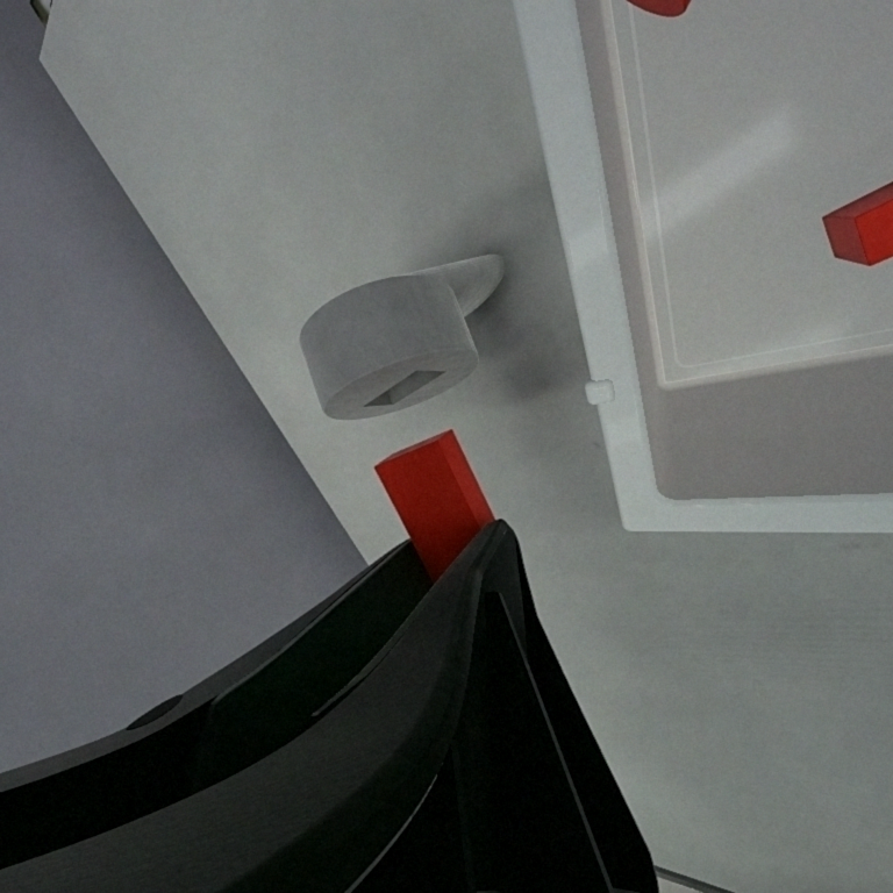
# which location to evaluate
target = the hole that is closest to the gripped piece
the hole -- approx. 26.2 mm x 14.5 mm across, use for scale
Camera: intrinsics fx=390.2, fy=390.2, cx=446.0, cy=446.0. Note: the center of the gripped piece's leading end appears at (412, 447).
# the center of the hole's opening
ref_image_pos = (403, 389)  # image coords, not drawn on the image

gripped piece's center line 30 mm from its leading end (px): (453, 529)
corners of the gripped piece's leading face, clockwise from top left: (372, 466), (392, 453), (452, 428), (437, 440)
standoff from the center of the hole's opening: 19 mm
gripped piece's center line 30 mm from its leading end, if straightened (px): (445, 538)
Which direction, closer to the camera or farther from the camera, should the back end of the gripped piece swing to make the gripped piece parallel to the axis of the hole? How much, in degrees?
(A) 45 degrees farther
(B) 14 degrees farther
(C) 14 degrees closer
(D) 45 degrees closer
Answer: C
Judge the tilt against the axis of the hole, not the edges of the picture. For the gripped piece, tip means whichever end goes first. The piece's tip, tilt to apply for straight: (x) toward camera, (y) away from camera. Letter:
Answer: y
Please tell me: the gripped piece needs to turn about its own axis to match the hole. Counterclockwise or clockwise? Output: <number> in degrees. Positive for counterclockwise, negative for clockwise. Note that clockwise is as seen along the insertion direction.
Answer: 10
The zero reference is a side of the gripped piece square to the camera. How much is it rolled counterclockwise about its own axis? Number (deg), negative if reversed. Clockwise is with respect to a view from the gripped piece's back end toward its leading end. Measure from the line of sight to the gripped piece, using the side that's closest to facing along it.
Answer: 31
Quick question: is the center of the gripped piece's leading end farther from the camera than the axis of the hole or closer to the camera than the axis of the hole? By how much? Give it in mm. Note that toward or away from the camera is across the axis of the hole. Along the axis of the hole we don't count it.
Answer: 0 mm
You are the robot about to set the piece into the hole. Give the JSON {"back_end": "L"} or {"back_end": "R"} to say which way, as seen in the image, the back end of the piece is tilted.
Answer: {"back_end": "R"}
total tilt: 15 degrees
